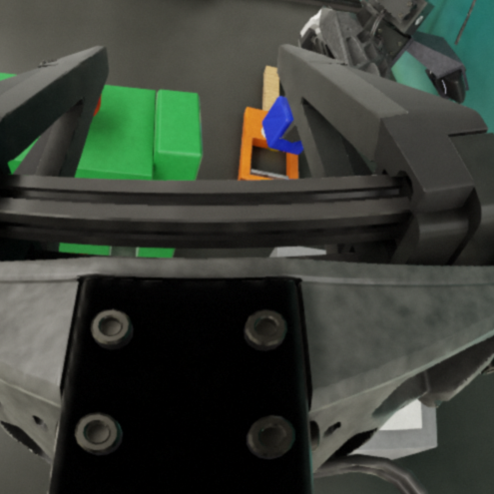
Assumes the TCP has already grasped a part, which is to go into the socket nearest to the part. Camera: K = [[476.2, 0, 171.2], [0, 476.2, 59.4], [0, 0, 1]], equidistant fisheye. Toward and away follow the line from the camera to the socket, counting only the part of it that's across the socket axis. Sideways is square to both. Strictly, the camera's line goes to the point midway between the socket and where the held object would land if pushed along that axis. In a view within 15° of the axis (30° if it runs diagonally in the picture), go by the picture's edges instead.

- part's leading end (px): (279,139)
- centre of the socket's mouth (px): (271,158)
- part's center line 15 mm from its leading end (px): (286,129)
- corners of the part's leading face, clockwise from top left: (260,122), (290,131), (298,156), (267,148)
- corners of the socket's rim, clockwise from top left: (252,136), (290,144), (290,182), (249,174)
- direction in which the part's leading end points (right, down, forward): [-0.37, 0.78, 0.50]
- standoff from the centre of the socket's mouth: 31.1 mm
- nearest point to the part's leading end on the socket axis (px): (279,139)
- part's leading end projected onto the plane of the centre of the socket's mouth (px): (271,158)
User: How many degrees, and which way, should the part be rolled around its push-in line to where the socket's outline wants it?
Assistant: 10.3° clockwise.
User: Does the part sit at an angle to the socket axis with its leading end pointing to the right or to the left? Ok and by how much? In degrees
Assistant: 10.2 deg left
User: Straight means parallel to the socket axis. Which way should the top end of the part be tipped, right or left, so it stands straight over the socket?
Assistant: It should be tipped left.
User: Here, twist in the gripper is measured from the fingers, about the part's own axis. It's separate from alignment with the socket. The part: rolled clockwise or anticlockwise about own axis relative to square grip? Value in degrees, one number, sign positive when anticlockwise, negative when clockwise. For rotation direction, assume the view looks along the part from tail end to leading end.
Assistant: 9.9
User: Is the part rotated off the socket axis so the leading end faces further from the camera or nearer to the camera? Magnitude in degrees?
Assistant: 11.0 deg nearer
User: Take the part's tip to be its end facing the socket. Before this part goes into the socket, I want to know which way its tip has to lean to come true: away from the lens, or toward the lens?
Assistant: Away from the lens
